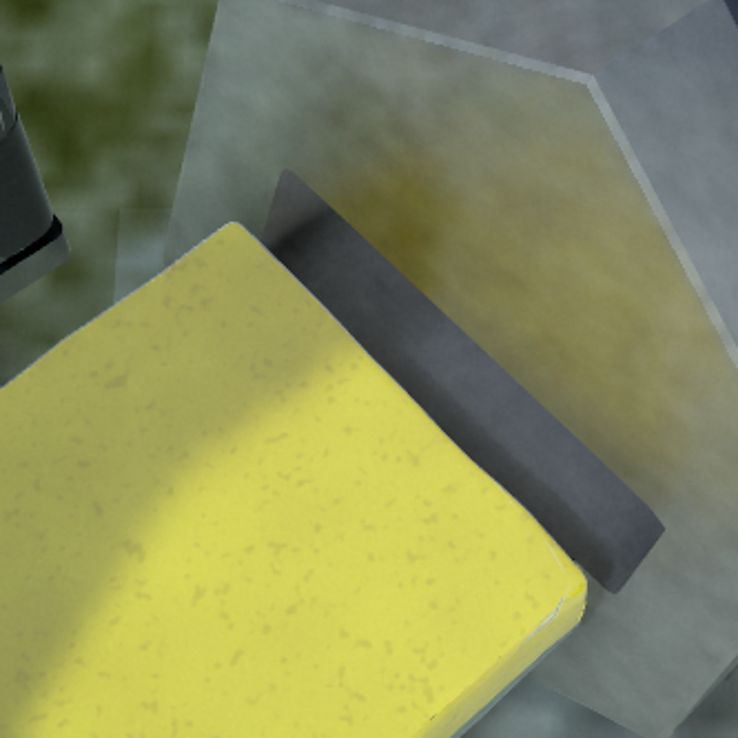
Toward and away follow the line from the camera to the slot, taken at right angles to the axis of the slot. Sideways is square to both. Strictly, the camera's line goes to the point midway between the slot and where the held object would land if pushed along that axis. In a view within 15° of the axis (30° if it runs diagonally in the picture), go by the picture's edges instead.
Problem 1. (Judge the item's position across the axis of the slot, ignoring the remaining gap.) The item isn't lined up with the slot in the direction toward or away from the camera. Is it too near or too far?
Too far
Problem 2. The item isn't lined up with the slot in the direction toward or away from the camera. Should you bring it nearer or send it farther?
Nearer
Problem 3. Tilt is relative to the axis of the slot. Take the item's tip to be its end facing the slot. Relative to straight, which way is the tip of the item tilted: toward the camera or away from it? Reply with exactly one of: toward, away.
toward
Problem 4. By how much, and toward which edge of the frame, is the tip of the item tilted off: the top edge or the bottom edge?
2° toward the top edge
